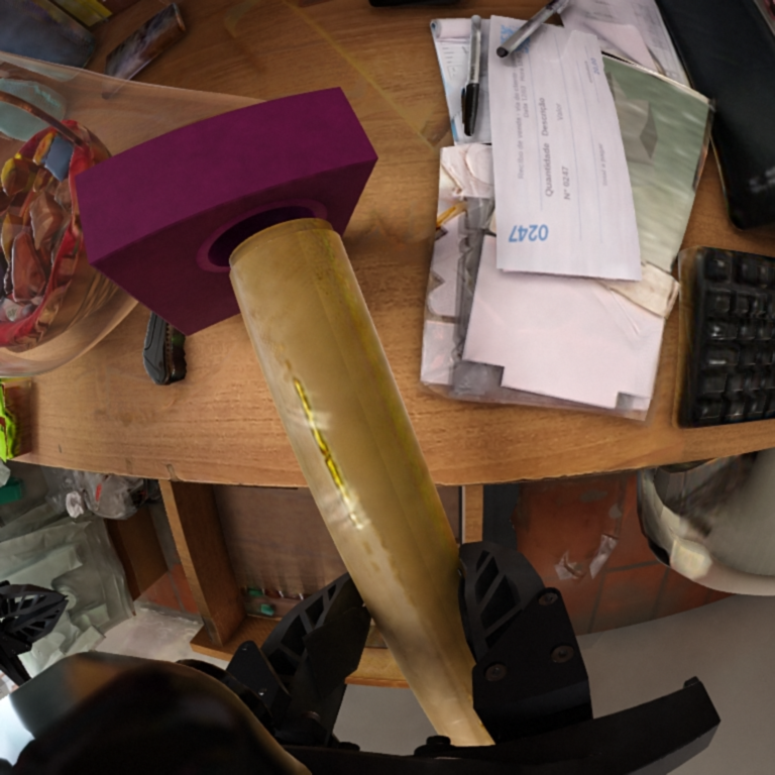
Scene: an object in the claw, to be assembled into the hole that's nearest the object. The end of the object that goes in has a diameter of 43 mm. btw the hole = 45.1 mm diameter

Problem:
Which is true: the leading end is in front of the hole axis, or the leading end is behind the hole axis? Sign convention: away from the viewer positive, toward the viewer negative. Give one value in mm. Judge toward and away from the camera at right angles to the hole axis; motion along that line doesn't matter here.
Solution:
-5.8

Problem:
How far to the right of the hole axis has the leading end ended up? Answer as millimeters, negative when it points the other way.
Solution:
5.4

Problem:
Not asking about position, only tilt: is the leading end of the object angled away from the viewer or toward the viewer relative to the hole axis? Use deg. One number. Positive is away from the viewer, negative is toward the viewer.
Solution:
0.9

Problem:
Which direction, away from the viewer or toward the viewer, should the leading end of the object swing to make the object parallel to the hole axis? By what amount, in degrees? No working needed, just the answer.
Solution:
Toward, 0.9°

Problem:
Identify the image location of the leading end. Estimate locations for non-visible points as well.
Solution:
(281, 246)

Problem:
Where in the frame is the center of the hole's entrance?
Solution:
(262, 238)

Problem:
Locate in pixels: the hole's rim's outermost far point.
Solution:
(270, 255)

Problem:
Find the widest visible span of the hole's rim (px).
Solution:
116 px

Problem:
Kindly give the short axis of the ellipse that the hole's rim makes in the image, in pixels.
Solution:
44 px

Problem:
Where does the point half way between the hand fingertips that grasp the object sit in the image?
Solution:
(416, 570)

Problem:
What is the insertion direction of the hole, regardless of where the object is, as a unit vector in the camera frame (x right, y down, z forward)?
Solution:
[-0.39, -0.92, -0.09]

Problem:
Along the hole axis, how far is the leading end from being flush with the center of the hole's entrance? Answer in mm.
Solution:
8.3 mm

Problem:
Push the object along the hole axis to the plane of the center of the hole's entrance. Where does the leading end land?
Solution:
(273, 227)

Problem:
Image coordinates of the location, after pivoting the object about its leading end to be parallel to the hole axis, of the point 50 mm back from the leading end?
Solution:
(332, 369)
